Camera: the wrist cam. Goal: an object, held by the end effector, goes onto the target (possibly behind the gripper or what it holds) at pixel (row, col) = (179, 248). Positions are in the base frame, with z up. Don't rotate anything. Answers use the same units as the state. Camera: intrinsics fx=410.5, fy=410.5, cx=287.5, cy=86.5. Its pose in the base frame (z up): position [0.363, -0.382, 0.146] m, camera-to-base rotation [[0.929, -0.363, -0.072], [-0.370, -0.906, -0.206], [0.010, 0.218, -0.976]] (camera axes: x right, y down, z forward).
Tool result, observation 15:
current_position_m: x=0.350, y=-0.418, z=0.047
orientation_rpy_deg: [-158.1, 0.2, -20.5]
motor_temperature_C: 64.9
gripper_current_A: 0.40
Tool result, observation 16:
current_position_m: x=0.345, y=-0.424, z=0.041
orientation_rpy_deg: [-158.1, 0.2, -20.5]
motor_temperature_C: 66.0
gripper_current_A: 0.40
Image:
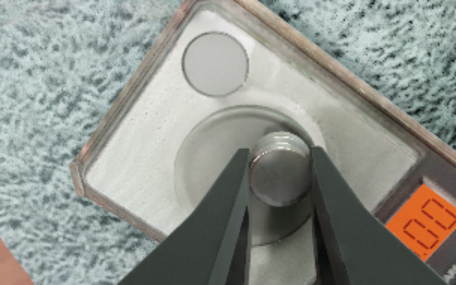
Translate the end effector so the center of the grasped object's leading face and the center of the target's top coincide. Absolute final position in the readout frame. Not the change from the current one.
x=0.332, y=-0.430, z=0.032
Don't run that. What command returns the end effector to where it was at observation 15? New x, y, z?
x=0.350, y=-0.418, z=0.047
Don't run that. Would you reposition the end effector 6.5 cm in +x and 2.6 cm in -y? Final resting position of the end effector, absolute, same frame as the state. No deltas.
x=0.410, y=-0.450, z=0.041
